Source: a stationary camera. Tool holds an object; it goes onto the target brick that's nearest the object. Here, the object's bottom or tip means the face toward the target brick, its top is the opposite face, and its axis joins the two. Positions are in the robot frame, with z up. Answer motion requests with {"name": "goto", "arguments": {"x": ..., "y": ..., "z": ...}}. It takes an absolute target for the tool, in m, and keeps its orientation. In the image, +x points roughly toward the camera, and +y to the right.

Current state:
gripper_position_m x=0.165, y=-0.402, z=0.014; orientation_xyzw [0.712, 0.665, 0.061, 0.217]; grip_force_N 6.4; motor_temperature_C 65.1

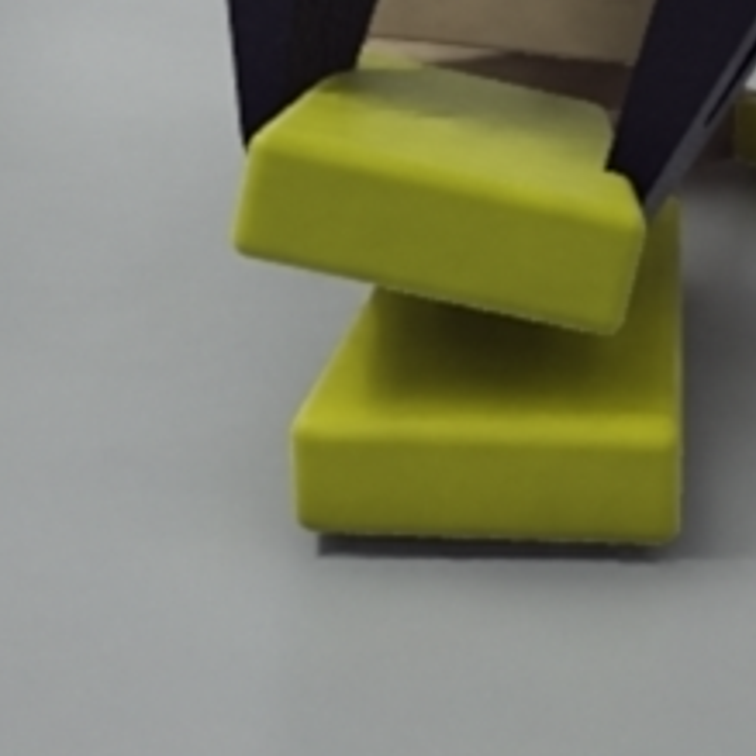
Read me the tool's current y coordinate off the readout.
-0.402

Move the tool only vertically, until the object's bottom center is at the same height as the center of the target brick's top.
{"name": "goto", "arguments": {"x": 0.165, "y": -0.402, "z": 0.009}}

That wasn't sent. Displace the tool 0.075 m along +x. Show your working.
Now at x=0.165, y=-0.402, z=0.014
Move by x=0.075, y=0.000, z=0.000
x: 0.165 + 0.075 = 0.240
y: -0.402 + 0.000 = -0.402
z: 0.014 + 0.000 = 0.014
Final answer: {"name": "goto", "arguments": {"x": 0.240, "y": -0.402, "z": 0.014}}
